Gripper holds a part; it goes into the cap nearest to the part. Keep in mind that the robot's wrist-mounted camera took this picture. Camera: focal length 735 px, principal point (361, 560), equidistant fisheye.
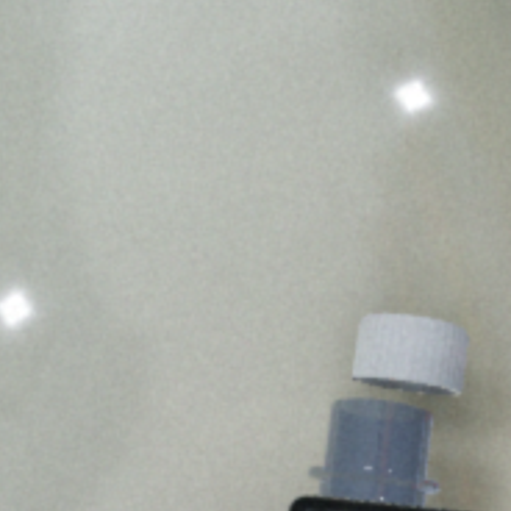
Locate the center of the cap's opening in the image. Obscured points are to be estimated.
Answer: (406, 386)
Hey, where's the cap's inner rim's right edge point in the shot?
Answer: (456, 393)
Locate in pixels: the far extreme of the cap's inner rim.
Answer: (405, 390)
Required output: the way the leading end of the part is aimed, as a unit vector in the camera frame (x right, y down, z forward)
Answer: [0.12, -0.99, 0.00]
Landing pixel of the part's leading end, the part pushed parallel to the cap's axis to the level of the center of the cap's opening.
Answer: (386, 376)
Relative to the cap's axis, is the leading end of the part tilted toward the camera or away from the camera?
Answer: Away
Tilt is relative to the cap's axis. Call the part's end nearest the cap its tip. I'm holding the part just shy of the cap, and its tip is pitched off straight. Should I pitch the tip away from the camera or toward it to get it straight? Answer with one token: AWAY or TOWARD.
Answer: TOWARD
